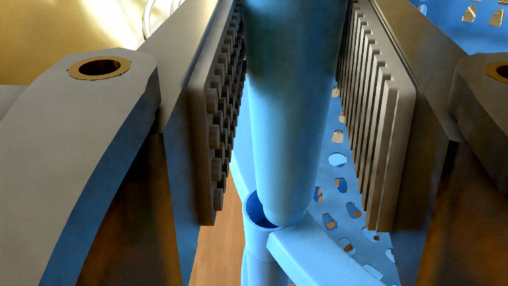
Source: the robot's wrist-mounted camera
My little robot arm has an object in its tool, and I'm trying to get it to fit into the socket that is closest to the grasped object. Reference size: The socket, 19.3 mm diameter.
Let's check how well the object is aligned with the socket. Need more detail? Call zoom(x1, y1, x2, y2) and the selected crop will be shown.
zoom(220, 116, 390, 286)
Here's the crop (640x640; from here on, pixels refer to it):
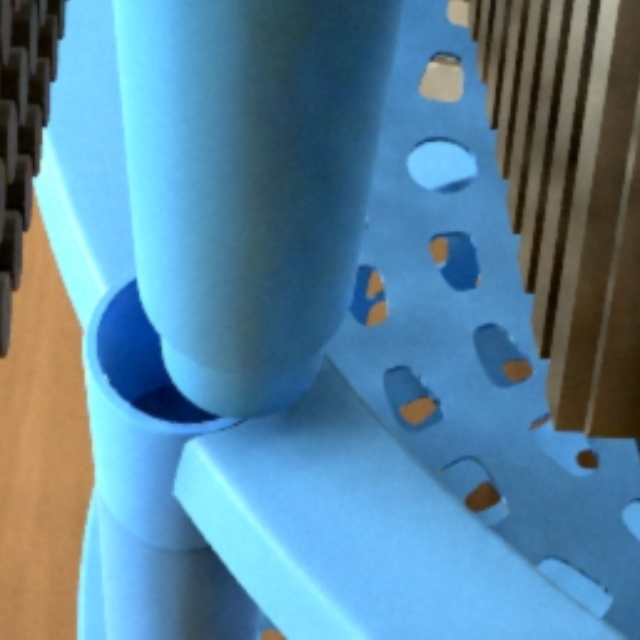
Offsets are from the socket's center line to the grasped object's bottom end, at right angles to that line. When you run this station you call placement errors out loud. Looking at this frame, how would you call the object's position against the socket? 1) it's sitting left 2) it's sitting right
2
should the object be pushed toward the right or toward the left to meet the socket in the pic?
toward the left
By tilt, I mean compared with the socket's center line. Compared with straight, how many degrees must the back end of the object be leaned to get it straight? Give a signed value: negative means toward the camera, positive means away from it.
+8°
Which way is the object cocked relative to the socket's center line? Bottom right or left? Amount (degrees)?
Right, 1°
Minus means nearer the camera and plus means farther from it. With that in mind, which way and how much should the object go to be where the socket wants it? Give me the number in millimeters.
+2.3 mm
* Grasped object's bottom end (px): (242, 344)
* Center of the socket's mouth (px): (187, 341)
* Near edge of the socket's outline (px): (183, 421)
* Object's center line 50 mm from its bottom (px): (252, 114)
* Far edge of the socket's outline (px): (191, 266)
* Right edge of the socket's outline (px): (277, 346)
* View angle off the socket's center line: 30°
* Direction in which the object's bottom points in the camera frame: [0.04, 0.50, 0.87]
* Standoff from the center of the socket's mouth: 3.9 mm
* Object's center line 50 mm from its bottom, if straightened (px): (262, 43)
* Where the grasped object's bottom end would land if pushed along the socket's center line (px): (241, 362)
